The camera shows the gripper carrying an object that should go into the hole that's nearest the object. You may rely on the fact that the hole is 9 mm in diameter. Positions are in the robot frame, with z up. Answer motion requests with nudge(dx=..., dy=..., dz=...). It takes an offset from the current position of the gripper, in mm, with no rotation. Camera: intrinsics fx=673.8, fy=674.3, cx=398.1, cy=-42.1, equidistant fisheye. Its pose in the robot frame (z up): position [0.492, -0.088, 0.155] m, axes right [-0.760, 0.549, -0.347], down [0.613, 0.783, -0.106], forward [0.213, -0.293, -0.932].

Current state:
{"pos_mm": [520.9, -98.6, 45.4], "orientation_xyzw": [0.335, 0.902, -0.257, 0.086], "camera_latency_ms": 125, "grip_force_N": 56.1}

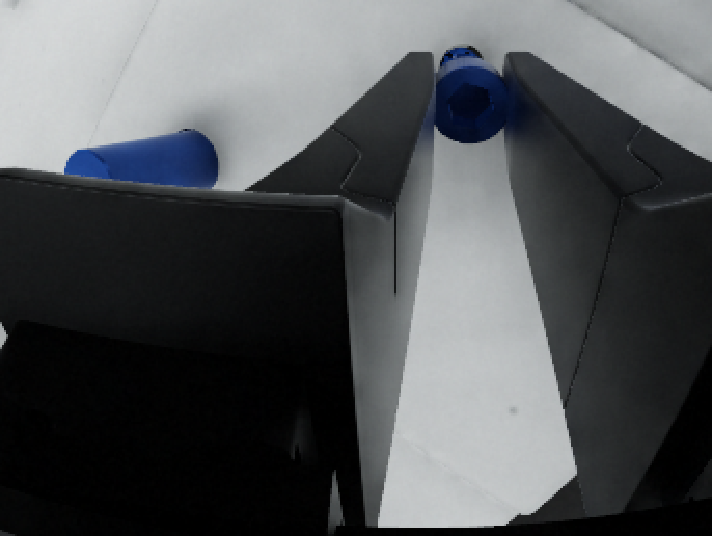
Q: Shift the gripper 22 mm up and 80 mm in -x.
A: nudge(dx=-80.0, dy=0.0, dz=22.0)
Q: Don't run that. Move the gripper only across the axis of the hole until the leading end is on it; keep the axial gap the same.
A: nudge(dx=0.4, dy=-0.2, dz=0.0)
